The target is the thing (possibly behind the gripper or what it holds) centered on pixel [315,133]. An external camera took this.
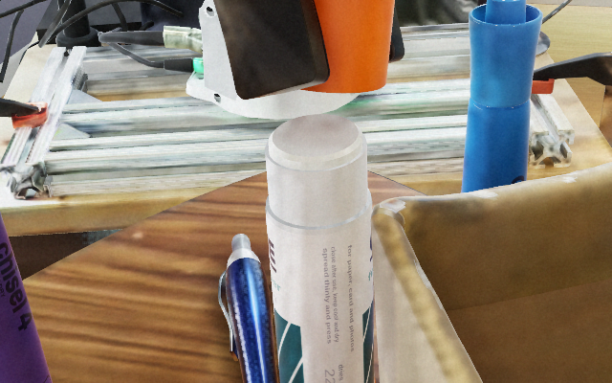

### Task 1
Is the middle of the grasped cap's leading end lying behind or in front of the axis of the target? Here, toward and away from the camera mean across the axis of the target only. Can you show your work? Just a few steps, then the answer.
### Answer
Lower end at (327, 80), target at (315, 133)
Gap along the axis ≈ 12.7 mm
Pushed straight on, it lands at (330, 127)
Its miss has a component of 4.7 px away from the viewer
Scale that way ≈ 1.97 px/mm
Offset = 4.7 / 1.97 = 2.4 mm
Answer: behind
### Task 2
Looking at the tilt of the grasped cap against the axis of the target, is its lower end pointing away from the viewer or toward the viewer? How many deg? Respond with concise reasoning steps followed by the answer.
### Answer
Lower end at (327, 80)
10 mm back along its center line: (330, 37)
If it were straight, that would be at (325, 40)
The difference has a component of 3.8 px away from the viewer
At about 1.7 px/mm, that's 3.8 / 1.7 = 2.2 mm
Its top leans asin(2.2 / 10) = 13° that way, so its lower end points toward the viewer
Answer: toward, 13°
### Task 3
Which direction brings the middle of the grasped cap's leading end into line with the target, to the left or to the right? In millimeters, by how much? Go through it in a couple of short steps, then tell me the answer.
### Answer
Lower end at (327, 80), target at (315, 133)
Gap along the axis ≈ 12.7 mm
Pushed straight on, it lands at (330, 127)
Its miss has a component of 15.1 px to the right
Scale that way ≈ 4.15 px/mm
Offset = 15.1 / 4.15 = 3.6 mm
Answer: left, 3.6 mm
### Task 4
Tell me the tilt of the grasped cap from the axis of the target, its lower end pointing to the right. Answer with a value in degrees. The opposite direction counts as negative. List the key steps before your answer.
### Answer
Lower end at (327, 80)
10 mm back along its center line: (330, 37)
If it were straight, that would be at (325, 40)
The difference has a component of 5.3 px to the right
At about 4.35 px/mm, that's 5.3 / 4.35 = 1.2 mm
Its top leans asin(1.2 / 10) = 7° that way, so its lower end points to the left
Answer: -7
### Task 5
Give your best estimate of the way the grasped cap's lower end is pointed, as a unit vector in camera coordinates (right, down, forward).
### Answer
[-0.06, 0.94, 0.33]
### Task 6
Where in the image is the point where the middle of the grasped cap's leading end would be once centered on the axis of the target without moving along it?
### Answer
(312, 85)
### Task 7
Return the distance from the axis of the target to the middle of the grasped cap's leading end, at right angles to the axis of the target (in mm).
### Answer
4.3 mm
